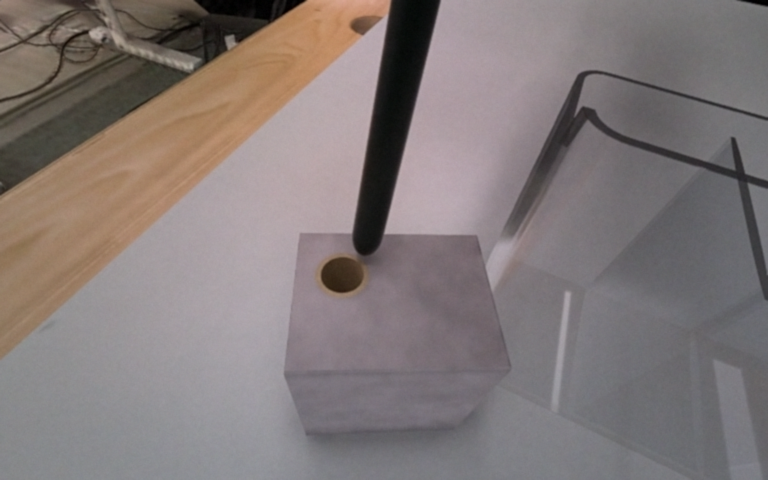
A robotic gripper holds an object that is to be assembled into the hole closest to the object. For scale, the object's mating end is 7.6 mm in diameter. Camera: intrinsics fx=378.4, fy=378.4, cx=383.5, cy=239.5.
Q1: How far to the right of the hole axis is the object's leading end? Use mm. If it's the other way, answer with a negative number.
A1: 5
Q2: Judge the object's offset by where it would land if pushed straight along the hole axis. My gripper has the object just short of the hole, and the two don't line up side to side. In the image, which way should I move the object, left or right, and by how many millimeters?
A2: Left, 5 mm
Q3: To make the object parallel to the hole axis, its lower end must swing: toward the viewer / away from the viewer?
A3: Away
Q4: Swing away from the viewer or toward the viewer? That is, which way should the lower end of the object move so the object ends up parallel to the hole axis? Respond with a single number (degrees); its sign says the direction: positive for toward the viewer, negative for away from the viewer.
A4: -8
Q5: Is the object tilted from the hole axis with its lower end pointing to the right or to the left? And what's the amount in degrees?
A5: Left, 6°
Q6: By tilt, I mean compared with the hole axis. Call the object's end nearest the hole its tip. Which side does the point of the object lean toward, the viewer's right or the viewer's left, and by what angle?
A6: The viewer's left, 6°
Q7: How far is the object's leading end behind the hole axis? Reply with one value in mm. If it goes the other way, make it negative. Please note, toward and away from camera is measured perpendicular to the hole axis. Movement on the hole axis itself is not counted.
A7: 5
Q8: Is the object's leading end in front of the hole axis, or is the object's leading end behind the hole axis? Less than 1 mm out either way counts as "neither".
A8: Behind
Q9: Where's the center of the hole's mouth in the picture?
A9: (342, 274)
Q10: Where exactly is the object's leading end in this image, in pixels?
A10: (364, 253)
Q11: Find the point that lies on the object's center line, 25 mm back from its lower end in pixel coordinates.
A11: (381, 169)
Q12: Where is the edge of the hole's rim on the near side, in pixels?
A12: (341, 293)
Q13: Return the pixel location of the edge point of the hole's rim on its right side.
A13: (364, 274)
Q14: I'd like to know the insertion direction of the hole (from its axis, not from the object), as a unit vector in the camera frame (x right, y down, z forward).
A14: [-0.08, 0.62, 0.78]
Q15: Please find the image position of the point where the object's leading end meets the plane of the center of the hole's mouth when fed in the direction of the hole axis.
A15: (363, 256)
